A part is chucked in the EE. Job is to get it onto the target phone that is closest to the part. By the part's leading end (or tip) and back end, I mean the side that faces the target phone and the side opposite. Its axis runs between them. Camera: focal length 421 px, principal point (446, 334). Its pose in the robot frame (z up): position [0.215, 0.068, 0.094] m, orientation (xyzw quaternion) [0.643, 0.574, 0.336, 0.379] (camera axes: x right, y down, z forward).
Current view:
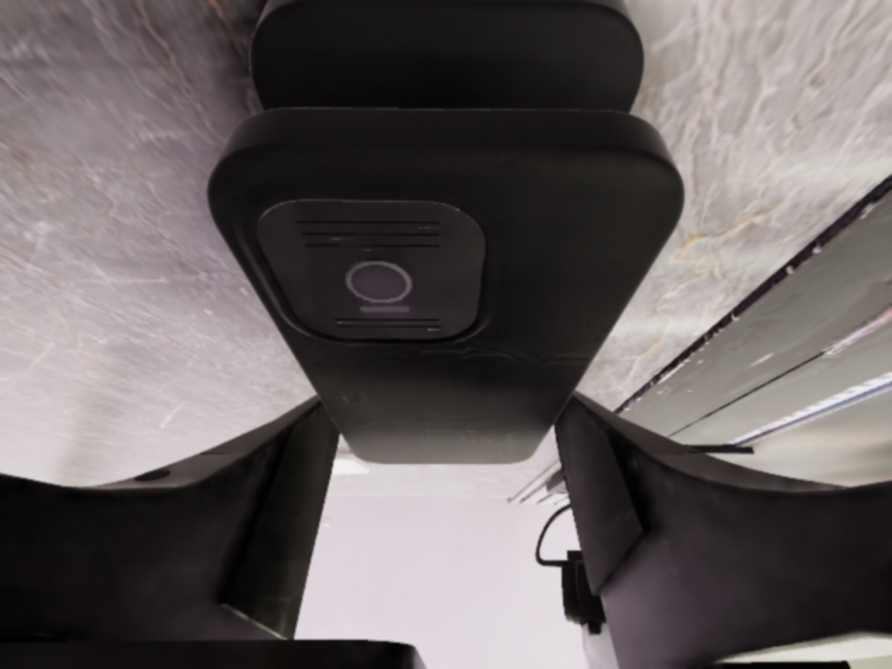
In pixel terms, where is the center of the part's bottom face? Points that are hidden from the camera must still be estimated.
(444, 356)
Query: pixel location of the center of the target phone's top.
(445, 283)
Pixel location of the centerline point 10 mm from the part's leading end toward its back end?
(444, 387)
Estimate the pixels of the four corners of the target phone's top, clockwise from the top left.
(227, 16), (666, 20), (521, 376), (367, 375)
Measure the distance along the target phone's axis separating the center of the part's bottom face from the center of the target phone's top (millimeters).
24.7
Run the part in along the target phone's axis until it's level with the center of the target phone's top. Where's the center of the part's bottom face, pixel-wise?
(445, 288)
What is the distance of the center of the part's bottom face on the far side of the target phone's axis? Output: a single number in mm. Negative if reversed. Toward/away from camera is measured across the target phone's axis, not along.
+3.1
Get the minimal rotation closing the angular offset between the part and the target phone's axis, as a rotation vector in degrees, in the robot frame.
[1, 3, 0]
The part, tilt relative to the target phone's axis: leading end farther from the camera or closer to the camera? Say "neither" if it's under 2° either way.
farther
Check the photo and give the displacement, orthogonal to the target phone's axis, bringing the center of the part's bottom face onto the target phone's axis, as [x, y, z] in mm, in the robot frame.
[-3.1, 0.5, 0.0]
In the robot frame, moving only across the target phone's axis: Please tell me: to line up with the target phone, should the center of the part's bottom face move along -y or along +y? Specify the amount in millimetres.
0.5 mm +y
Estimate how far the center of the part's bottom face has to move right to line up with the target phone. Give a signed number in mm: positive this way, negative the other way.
+0.1
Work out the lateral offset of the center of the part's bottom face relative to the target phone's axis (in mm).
3.1
